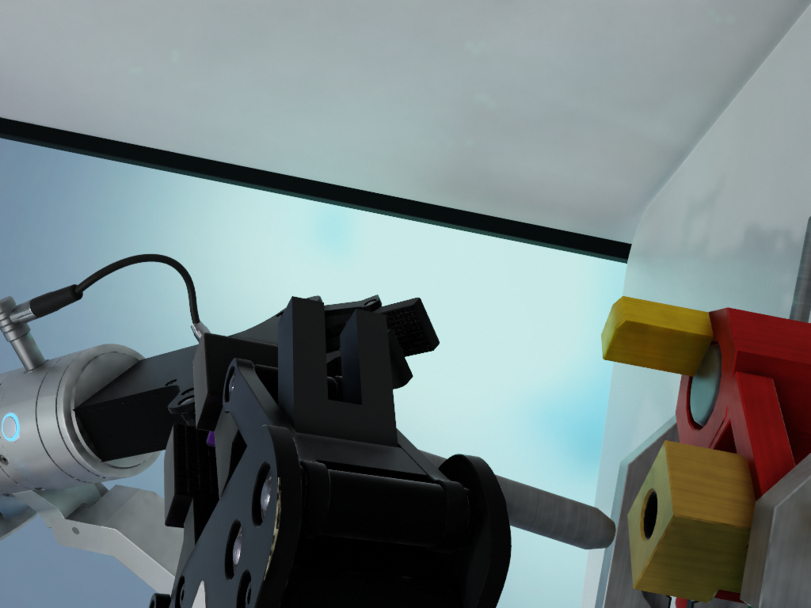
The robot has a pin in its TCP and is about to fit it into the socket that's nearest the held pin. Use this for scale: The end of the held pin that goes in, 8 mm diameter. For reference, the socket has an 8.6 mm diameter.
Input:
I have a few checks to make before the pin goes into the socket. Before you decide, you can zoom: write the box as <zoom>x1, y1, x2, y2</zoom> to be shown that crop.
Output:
<zoom>500, 398, 710, 608</zoom>
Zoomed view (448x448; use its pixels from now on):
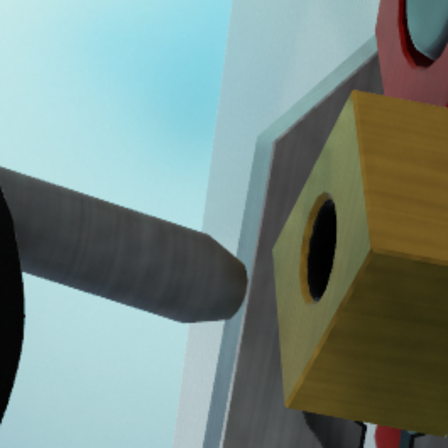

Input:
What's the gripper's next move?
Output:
Tilt the pin's rear end 6° down in the image and 9° away from the camera, pivoting on its leading end. Shift the pin 5 mm up in the image and 4 mm away from the camera. Then slide it straight in.
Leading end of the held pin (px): (235, 291)
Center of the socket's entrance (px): (319, 249)
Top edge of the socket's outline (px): (326, 200)
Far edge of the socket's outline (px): (305, 247)
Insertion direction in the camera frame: [0.98, 0.20, 0.00]
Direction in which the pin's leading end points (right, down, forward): [0.94, 0.33, 0.13]
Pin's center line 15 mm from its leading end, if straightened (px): (67, 258)
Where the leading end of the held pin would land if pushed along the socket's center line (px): (325, 309)
